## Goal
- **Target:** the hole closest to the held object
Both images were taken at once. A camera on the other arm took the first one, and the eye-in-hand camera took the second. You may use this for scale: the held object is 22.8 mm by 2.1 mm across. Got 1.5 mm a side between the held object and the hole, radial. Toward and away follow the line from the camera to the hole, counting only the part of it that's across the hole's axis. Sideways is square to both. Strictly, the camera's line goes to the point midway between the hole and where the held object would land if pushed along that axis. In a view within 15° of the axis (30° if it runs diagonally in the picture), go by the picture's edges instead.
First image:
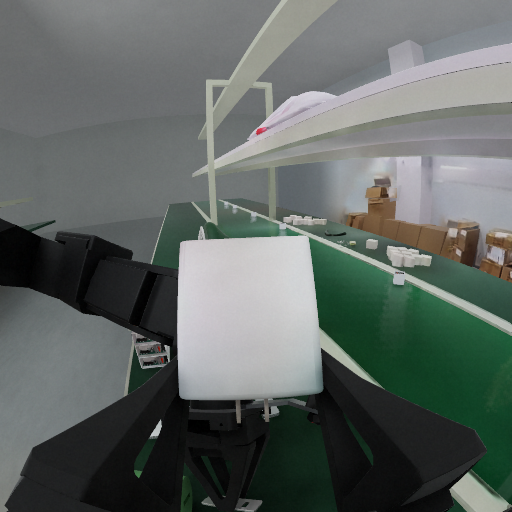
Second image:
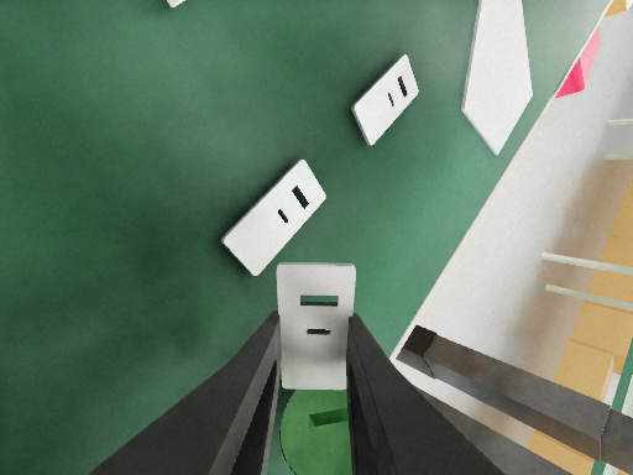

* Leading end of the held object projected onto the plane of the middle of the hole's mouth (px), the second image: [329, 416]
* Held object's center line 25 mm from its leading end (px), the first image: [231, 503]
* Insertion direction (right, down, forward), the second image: [0.32, 0.83, 0.46]
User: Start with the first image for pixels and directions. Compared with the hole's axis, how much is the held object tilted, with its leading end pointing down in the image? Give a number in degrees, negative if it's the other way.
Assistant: -10
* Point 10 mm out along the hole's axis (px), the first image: [197, 500]
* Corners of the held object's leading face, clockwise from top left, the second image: [282, 383], [346, 385], [346, 390], [282, 388]
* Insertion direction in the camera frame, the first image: [-1.00, 0.05, -0.05]
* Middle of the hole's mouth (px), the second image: [341, 415]
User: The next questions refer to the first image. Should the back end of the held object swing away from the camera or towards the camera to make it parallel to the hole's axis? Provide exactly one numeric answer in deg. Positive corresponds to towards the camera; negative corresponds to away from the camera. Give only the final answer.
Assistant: -17
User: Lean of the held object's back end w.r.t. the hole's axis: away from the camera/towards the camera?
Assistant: Towards
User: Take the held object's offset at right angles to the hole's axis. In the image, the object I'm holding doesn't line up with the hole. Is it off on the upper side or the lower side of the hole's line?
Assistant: upper
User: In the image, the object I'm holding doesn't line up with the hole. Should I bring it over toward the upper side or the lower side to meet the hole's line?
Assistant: lower
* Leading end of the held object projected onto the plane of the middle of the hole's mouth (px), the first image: [187, 497]
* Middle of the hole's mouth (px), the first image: [186, 499]
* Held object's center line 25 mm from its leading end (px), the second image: [315, 333]
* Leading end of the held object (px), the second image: [314, 386]
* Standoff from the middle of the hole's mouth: 17.9 mm
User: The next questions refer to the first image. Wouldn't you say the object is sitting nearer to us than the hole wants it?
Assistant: No
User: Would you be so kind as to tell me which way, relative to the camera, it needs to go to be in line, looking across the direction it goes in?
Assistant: Toward the camera
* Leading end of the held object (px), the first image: [206, 498]
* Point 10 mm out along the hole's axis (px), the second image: [333, 398]
